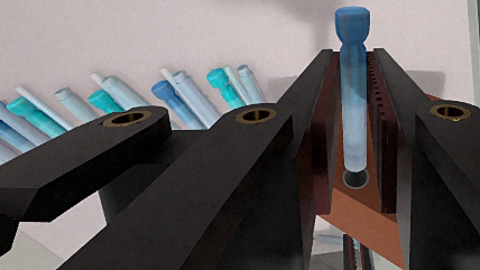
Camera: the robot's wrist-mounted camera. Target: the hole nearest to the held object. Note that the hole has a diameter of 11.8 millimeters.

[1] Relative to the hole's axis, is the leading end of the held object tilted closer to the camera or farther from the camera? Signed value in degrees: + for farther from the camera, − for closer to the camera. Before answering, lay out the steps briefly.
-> If it were straight, the held object would be seen about 37° from end-on
It's seen about 48° from end-on
Its tail end leans 48 - 37 = 11° farther from the camera, so its leading end points closer to the camera
Answer: -11

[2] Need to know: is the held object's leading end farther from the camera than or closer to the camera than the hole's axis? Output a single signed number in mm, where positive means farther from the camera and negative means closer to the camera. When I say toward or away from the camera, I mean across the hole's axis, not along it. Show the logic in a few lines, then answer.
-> Leading end at (355, 164), hole at (355, 176)
Gap along the axis ≈ 14.0 mm
Pushed straight in, it lands at (356, 181)
Its miss has a component of 4.4 px closer to the camera
Scale that way ≈ 1.73 px/mm
Offset = 4.4 / 1.73 = 2.5 mm
Answer: -2.5

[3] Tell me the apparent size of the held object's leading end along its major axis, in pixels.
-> 22 px

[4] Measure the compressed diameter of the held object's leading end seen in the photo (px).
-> 15 px

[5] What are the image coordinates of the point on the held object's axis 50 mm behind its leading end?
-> (353, 69)

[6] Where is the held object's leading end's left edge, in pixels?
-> (344, 164)

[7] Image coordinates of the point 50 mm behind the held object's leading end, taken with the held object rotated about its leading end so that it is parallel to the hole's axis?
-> (353, 82)

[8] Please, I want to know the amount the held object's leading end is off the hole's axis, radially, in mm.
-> 2.6 mm
